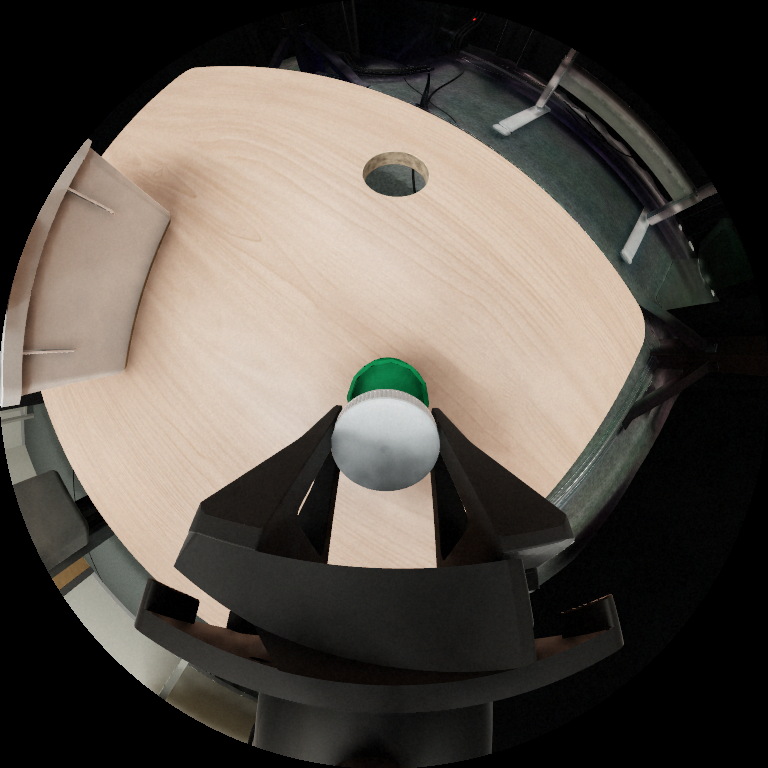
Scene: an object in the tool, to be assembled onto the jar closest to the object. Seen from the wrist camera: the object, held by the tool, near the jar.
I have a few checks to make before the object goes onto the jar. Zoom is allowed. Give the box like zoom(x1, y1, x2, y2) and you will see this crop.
zoom(290, 340, 490, 540)
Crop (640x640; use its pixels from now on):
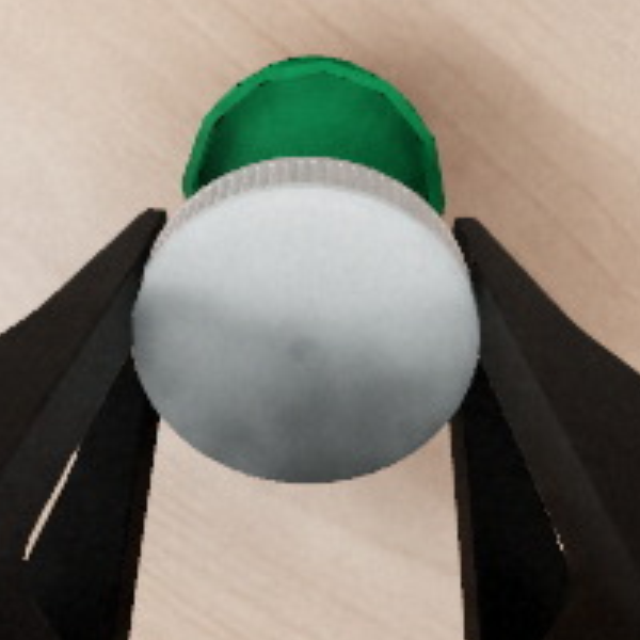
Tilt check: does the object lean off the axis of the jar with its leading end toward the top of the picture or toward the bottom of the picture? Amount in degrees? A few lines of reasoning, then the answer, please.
Leading end at (306, 313)
10 mm back along its center line: (304, 356)
If it were straight, that would be at (306, 338)
The difference has a component of 18.3 px toward the bottom of the picture
At about 8.33 px/mm, that's 18.3 / 8.33 = 2.2 mm
Its rear end leans asin(2.2 / 10) = 13° that way, so its leading end points toward the top of the picture
Answer: up, 13°
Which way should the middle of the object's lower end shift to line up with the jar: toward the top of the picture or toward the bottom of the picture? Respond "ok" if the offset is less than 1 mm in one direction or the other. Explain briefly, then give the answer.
Leading end at (306, 313), jar at (313, 195)
Gap along the axis ≈ 9.7 mm
Pushed straight on, it lands at (306, 293)
Its miss has a component of 98.5 px toward the bottom of the picture
Scale that way ≈ 7.33 px/mm
Offset = 98.5 / 7.33 = 13.4 mm
Answer: up
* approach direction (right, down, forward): [0.01, -0.08, 1.00]
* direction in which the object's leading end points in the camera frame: [0.03, -0.30, 0.95]
